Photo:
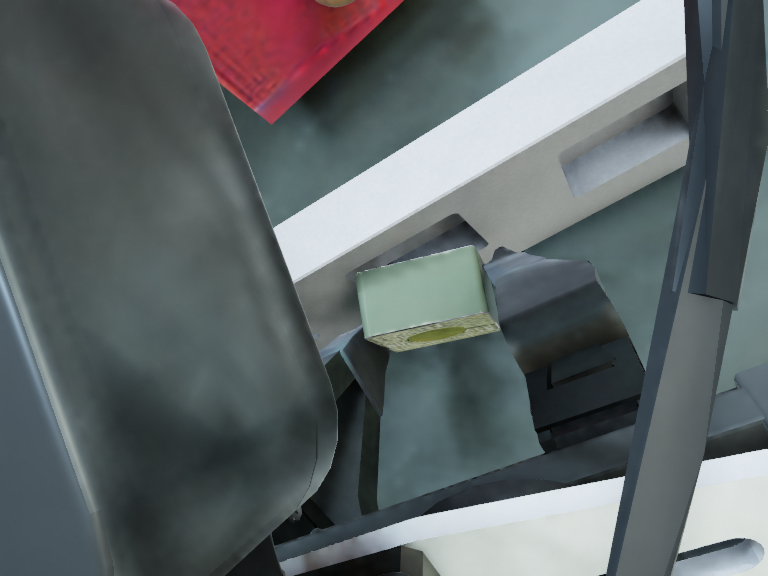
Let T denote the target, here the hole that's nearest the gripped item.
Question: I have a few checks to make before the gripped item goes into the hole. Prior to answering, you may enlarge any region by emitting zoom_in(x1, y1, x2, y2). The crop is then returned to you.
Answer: zoom_in(250, 110, 510, 370)
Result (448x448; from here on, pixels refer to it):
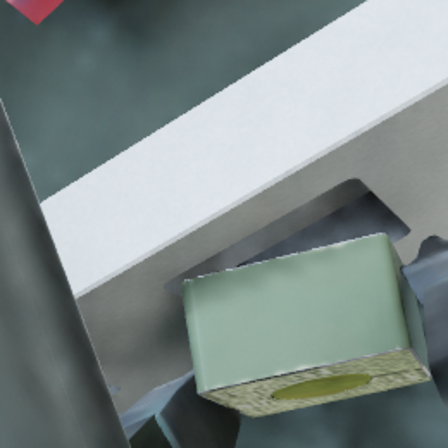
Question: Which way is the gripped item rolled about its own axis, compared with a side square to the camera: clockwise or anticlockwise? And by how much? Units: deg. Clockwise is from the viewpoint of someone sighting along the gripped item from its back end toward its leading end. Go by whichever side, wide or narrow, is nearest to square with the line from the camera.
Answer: anticlockwise, 10 degrees
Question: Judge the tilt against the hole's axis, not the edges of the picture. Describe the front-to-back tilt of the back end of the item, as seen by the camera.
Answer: Leaning away from the camera
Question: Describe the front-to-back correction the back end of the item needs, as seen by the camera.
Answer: Leaning toward the camera
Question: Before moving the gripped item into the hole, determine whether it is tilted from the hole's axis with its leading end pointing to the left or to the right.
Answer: right
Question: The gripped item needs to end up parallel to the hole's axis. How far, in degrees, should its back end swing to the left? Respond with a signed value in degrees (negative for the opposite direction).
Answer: -13
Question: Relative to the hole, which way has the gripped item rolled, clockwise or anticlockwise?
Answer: clockwise
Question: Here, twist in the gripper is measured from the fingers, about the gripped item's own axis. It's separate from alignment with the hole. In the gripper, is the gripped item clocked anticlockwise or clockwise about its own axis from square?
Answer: clockwise
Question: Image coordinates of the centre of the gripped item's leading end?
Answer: [302, 280]
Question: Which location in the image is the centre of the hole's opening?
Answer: [293, 257]
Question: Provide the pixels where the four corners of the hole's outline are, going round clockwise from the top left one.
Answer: [158, 286], [355, 174], [413, 232], [244, 323]
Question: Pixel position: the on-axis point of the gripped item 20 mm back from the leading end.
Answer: [321, 383]
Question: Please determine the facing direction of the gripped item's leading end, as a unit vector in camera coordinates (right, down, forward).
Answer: [-0.16, -0.95, 0.26]
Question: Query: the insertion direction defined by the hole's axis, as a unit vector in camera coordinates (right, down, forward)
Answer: [-0.36, -0.87, 0.34]
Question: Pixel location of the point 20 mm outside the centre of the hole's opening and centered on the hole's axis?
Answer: [335, 350]
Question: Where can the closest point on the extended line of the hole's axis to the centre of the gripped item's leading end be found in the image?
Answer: [303, 280]
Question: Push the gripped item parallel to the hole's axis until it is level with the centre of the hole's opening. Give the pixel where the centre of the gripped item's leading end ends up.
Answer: [292, 258]
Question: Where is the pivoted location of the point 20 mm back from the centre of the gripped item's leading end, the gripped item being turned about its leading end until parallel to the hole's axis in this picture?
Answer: [345, 375]
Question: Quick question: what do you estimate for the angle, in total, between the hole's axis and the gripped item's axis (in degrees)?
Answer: 14 degrees
